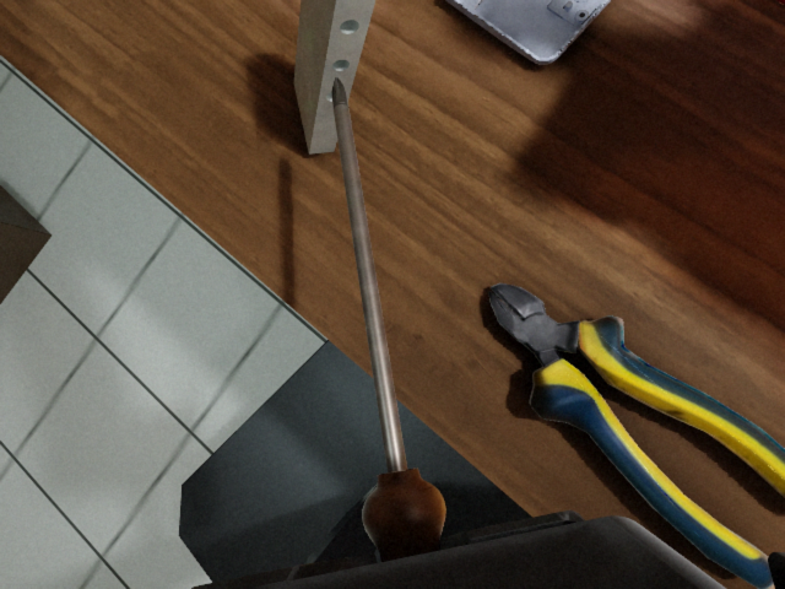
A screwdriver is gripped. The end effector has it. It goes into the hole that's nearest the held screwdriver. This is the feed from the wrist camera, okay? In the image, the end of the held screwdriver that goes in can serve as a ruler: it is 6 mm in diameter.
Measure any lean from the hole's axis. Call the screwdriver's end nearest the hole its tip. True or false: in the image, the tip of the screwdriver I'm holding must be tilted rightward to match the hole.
False
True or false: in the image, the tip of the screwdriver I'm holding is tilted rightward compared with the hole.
True
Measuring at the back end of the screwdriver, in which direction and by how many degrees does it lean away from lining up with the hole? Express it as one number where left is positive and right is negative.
+3°
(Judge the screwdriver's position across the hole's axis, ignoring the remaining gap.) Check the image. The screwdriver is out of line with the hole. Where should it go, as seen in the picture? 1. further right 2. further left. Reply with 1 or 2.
1
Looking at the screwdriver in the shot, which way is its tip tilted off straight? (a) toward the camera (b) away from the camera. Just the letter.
b
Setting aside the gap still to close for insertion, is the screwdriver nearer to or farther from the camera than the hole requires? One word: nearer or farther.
nearer
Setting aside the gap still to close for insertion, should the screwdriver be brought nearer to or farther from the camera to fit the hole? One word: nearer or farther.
farther
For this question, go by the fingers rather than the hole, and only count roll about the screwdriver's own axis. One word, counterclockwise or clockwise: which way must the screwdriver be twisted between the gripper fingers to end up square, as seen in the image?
counterclockwise
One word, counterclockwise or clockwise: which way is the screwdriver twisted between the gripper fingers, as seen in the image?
clockwise
